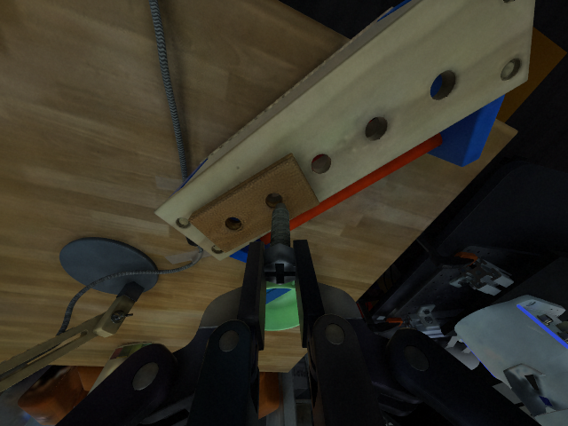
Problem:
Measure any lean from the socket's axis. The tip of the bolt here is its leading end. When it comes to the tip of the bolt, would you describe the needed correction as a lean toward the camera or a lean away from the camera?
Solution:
Away

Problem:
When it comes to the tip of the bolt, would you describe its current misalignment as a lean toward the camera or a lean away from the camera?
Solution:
Toward

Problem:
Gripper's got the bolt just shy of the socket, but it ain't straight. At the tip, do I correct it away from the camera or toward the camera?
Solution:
Away

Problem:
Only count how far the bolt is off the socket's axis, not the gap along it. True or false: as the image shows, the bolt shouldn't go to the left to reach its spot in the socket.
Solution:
False

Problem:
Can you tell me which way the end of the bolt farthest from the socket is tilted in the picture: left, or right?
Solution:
Left

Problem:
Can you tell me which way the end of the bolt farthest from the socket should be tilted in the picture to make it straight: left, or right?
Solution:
Right

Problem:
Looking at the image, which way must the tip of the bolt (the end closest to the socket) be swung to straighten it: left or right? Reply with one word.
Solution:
left
